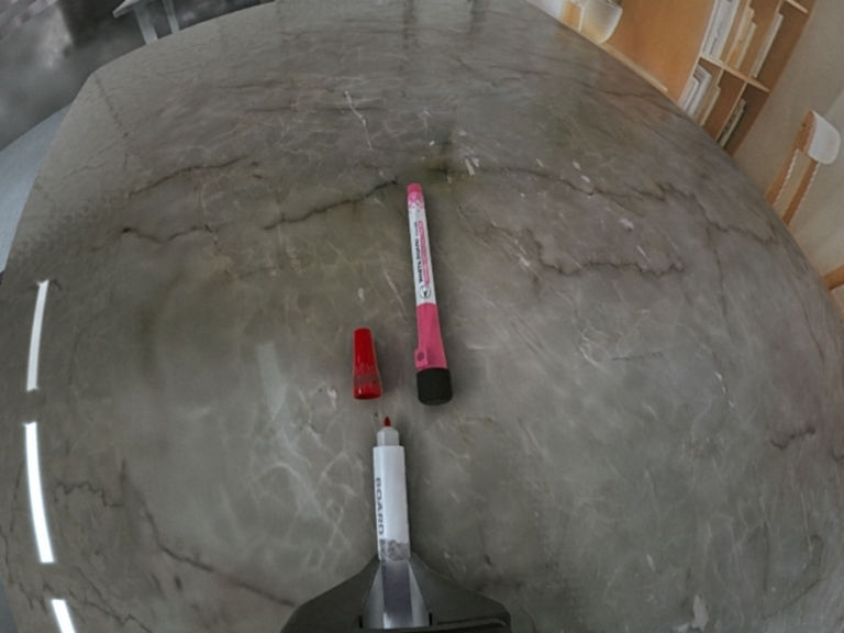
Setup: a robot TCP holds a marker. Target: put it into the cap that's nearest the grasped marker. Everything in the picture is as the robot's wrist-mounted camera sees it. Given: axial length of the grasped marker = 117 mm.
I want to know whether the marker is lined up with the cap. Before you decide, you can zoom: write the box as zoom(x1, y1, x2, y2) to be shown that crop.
zoom(280, 340, 420, 480)
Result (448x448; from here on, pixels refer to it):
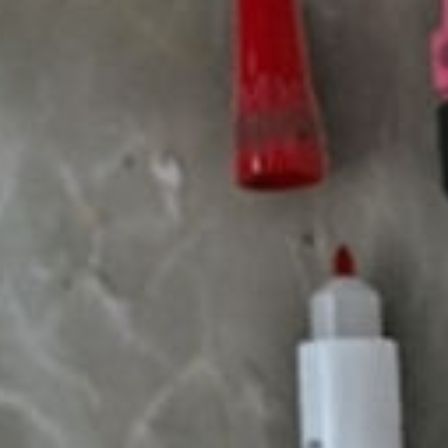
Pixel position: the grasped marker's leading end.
(342, 244)
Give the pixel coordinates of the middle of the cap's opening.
(281, 181)
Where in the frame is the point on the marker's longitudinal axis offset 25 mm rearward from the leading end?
(350, 412)
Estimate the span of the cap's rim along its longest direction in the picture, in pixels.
85 px
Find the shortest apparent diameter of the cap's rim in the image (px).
21 px
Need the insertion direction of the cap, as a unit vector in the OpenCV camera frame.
[-0.13, -0.89, 0.43]
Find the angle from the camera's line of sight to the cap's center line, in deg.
75 degrees
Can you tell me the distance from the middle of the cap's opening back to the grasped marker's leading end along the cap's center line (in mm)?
10.0 mm
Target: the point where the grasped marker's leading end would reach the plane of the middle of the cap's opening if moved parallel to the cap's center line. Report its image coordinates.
(335, 179)
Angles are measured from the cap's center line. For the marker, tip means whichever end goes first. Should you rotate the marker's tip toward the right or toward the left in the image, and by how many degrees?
Toward the left, 4°
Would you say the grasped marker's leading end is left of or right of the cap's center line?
right
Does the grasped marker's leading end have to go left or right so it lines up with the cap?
left
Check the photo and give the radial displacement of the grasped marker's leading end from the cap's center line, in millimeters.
8.2 mm
